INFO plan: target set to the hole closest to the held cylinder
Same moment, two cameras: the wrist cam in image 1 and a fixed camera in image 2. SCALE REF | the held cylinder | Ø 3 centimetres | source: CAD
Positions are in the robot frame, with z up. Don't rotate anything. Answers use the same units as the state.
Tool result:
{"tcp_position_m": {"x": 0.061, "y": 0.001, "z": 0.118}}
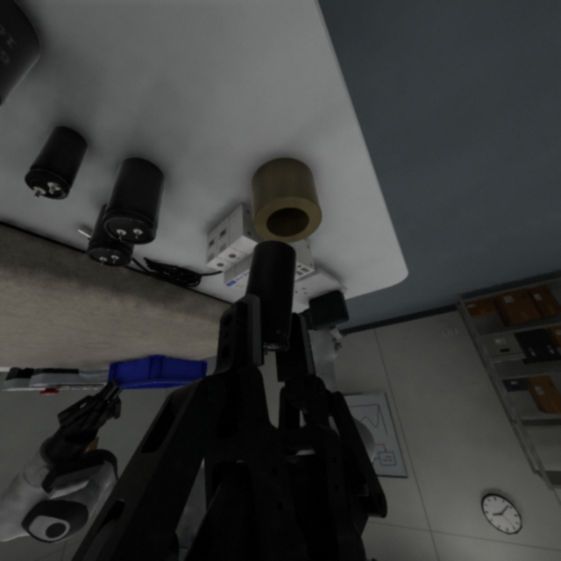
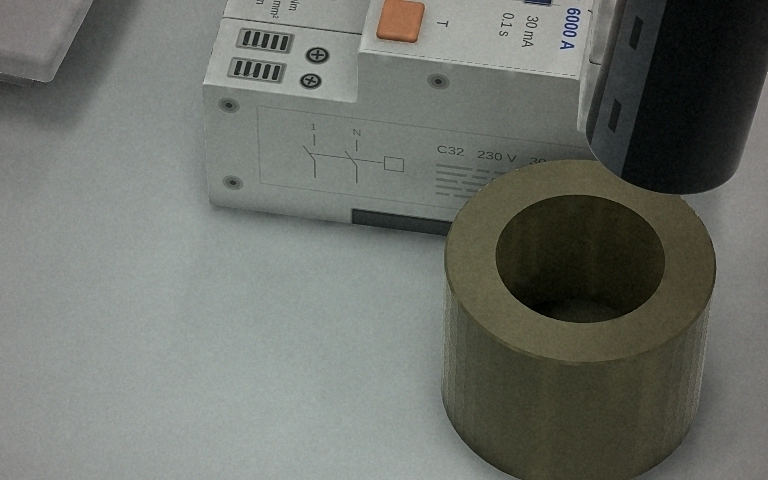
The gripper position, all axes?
{"x": 0.061, "y": 0.001, "z": 0.118}
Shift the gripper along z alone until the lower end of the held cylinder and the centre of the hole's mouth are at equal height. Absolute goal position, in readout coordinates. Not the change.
{"x": 0.061, "y": 0.001, "z": 0.088}
